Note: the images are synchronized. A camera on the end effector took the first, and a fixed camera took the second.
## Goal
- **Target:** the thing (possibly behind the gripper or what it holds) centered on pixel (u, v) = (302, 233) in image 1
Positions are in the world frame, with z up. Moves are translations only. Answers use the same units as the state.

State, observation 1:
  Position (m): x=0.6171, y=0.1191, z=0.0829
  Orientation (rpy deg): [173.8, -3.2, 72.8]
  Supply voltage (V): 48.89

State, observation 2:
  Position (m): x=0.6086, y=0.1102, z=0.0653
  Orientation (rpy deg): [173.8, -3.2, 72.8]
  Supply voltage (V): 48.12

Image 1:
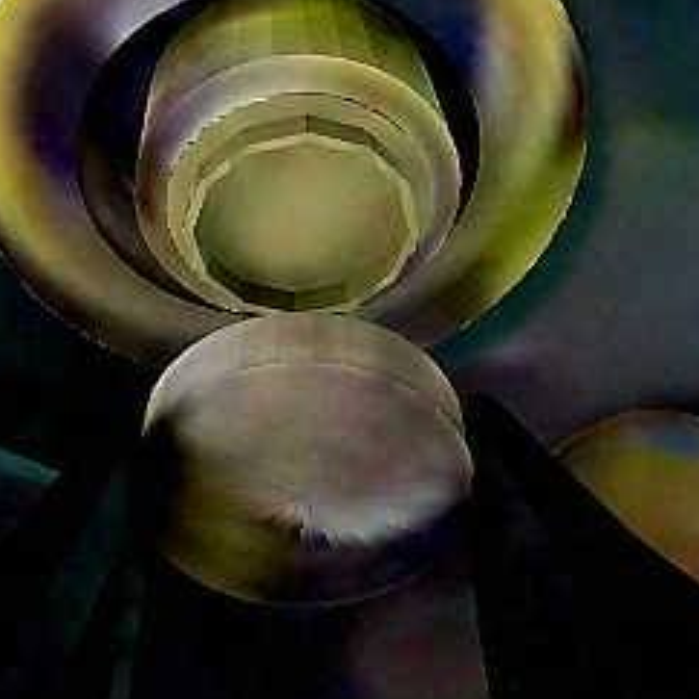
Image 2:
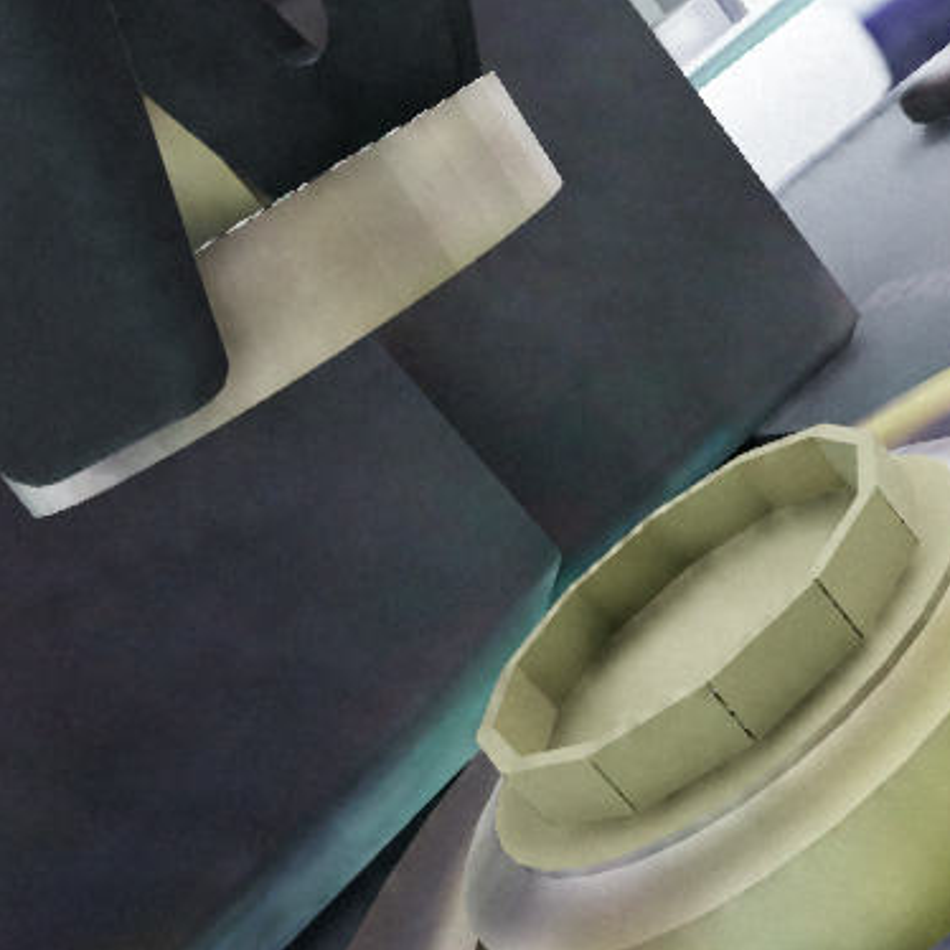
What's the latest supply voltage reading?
48.12 V
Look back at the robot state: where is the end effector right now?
x=0.6086, y=0.1102, z=0.0653
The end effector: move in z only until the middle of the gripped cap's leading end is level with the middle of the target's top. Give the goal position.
x=0.6086, y=0.1102, z=0.0377
